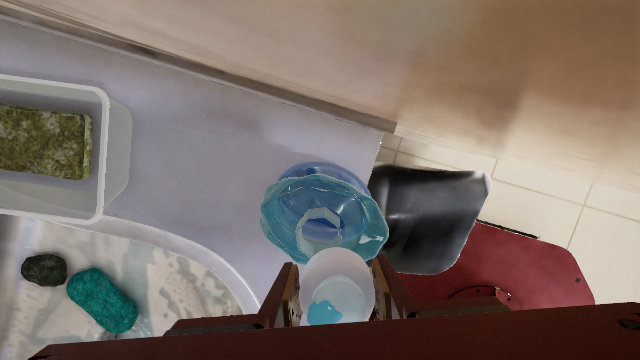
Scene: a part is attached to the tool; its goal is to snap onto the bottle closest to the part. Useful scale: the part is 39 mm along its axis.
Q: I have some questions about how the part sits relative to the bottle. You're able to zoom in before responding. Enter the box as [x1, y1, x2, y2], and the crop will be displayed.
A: [230, 170, 420, 360]
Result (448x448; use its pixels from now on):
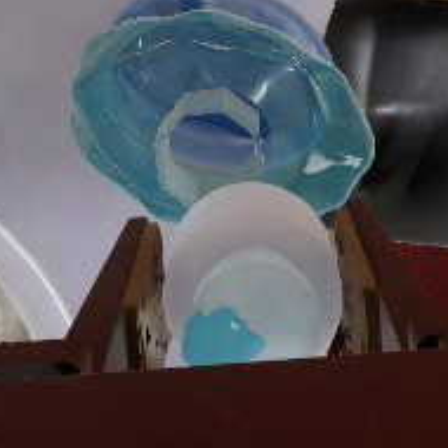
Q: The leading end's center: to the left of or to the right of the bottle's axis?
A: Right
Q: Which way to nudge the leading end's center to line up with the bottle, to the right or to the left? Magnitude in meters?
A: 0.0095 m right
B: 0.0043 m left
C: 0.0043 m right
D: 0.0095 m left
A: D
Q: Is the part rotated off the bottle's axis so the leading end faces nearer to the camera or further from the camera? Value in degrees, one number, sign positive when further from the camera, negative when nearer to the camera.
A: 4
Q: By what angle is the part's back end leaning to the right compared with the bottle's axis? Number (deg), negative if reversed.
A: 0
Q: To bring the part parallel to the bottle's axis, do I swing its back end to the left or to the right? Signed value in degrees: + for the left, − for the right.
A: 0
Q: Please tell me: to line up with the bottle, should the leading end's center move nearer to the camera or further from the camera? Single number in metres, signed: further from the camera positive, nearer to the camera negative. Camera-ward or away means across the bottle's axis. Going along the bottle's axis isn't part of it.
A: -0.0099
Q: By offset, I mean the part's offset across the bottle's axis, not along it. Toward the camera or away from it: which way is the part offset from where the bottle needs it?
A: Away
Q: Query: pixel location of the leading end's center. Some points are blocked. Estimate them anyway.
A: (251, 262)
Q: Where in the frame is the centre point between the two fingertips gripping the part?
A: (251, 272)
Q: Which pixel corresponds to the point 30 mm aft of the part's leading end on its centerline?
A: (252, 319)
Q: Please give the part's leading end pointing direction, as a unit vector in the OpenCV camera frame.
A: [0.03, -0.06, 1.00]
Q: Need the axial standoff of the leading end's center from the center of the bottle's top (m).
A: 0.0348 m
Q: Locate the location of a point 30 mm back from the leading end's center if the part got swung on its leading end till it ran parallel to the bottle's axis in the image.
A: (253, 333)
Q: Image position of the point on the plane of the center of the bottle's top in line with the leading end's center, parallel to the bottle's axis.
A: (249, 204)
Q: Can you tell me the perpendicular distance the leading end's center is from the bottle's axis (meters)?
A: 0.0137 m
